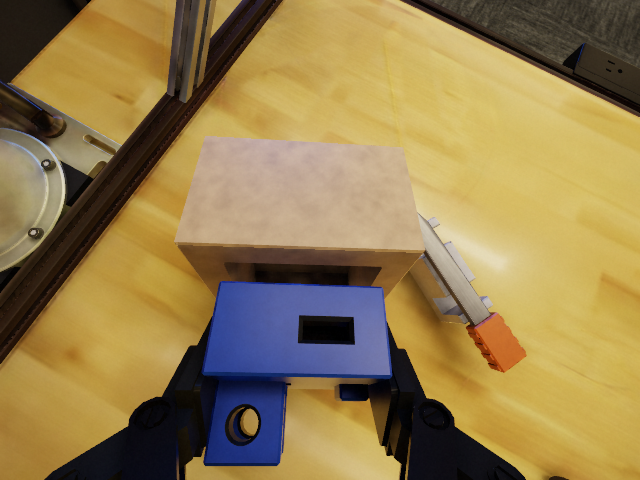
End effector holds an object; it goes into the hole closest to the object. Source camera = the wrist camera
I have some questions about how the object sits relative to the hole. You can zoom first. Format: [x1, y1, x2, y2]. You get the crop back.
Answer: [150, 160, 470, 480]
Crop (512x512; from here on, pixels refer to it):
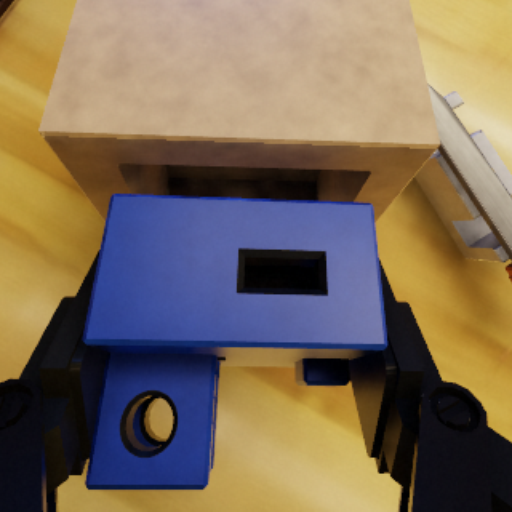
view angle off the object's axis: 74.1 degrees
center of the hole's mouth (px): (243, 220)

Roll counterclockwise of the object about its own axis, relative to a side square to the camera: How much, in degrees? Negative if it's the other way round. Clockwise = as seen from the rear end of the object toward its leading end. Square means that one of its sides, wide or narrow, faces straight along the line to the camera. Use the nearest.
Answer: -0.1

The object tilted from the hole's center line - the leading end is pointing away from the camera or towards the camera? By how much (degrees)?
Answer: 0.4 degrees towards
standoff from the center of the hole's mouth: 10 mm
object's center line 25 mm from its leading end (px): (238, 331)

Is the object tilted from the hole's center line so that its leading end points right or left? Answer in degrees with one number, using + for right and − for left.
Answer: 0.8

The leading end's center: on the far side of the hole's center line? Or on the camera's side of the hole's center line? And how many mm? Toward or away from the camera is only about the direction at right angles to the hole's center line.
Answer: 9 mm to the camera's side

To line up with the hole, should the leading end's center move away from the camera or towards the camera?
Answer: away
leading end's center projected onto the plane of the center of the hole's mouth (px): (243, 211)
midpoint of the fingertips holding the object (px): (240, 281)

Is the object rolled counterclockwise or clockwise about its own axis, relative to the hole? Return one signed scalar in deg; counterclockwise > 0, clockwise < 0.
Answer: 0.3
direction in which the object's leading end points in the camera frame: [0.01, -0.86, 0.50]
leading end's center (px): (242, 243)
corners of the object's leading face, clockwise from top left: (110, 191), (374, 201), (321, 274), (158, 270)
